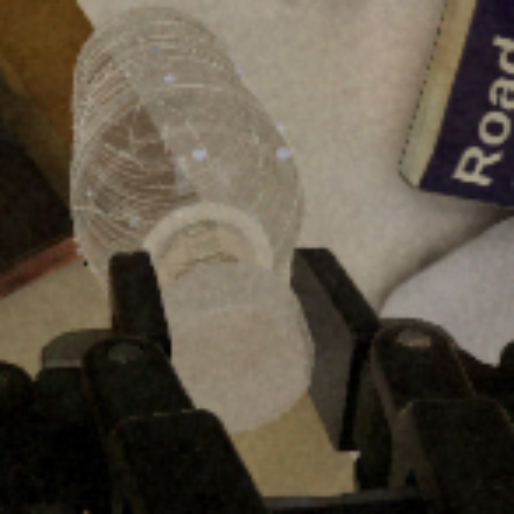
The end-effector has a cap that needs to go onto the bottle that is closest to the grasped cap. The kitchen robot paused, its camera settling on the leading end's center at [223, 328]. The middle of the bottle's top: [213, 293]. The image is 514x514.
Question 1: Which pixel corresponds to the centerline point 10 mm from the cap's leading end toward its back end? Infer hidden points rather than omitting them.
[232, 362]

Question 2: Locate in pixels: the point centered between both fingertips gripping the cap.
[218, 300]

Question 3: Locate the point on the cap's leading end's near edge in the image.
[206, 264]

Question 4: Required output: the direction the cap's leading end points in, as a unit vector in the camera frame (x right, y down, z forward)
[-0.02, -0.50, 0.87]

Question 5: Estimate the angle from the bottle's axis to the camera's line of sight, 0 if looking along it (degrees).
29

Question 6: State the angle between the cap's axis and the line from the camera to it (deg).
37

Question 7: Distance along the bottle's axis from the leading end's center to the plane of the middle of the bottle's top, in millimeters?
34.1 mm

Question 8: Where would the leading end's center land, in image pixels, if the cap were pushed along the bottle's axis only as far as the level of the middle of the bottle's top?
[201, 248]

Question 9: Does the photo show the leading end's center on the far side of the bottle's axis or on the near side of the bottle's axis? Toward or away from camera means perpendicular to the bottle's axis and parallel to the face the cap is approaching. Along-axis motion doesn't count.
near side

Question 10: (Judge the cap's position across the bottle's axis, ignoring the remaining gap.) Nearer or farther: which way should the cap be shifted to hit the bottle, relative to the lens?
Farther

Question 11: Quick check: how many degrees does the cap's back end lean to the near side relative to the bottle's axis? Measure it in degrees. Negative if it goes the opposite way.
-6
